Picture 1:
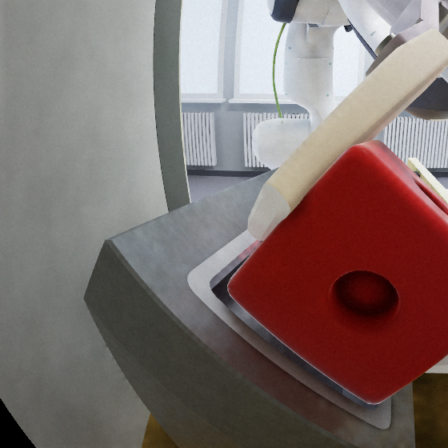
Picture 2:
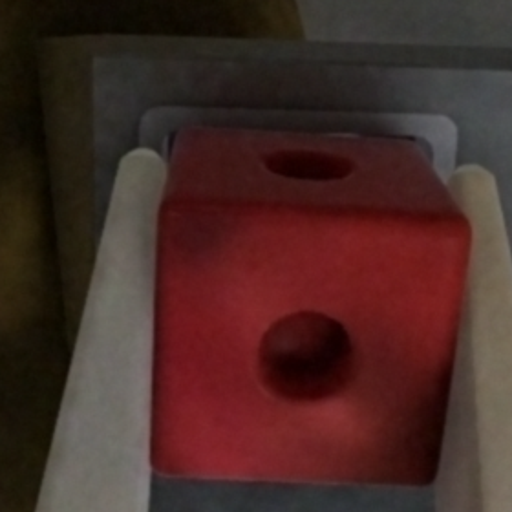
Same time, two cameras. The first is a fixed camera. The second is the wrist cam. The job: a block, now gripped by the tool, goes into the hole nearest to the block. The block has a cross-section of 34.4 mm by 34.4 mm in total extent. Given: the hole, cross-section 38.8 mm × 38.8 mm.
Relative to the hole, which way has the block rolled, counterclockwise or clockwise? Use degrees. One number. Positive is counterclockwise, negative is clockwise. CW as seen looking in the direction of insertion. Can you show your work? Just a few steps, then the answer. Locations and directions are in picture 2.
Across its leading end, its midline runs from (172, 236) to (405, 249)
Matched to the hole, that would run from (172, 240) to (405, 246)
So it's rolled about 2° clockwise
So: -2

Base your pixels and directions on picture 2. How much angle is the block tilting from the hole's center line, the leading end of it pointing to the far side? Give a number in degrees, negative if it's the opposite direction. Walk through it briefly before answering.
If it were straight, the block would be seen about 21° from end-on
It's seen about 22° from end-on
Its tail end leans 22 - 21 = 1° to the far side, so its leading end points to the near side
So: -1

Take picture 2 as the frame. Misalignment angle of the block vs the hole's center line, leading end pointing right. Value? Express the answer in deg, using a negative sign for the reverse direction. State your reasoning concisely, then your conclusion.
Leading end at (289, 243)
30 mm back along its center line: (303, 339)
If it were straight, that would be at (305, 335)
The difference has a component of 2.6 px left
At about 8.7 px/mm, that's 2.6 / 8.7 = 0.3 mm
Its tail end leans asin(0.3 / 30) = 1° that way, so its leading end points right
So: 1

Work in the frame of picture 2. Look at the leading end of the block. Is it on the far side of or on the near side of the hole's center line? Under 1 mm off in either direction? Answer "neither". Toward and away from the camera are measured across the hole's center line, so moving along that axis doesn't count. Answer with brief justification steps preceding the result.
Picture 2: leading end at (289, 243), hole at (293, 260)
Picture 1: leading end at (318, 312), hole at (316, 305)
Let g be the gap along the axis, d the offset away from picture 2's camera, and s the offset to the right in picture 2
s ≈ -0.1 mm
In picture 2 it looks -2.5 mm out along the axis: 0.37 g + 0.93 d = -2.5
In picture 1 it looks -0.7 mm out along the axis: 0.84 g + 0.5 d - 0.23 s = -0.7
Solving: g = 1.0 mm, d = -3.1 mm
So: near side

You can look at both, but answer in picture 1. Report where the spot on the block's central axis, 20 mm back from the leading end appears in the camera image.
(382, 252)

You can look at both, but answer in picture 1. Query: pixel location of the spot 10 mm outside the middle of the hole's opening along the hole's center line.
(344, 278)

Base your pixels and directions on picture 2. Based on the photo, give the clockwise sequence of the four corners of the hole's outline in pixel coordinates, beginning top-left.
(162, 128), (435, 136), (412, 381), (159, 376)

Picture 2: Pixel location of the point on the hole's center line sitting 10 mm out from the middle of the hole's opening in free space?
(297, 287)

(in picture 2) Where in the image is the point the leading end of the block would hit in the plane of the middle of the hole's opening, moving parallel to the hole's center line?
(288, 240)

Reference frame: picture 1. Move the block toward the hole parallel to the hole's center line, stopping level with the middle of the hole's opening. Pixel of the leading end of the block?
(315, 314)
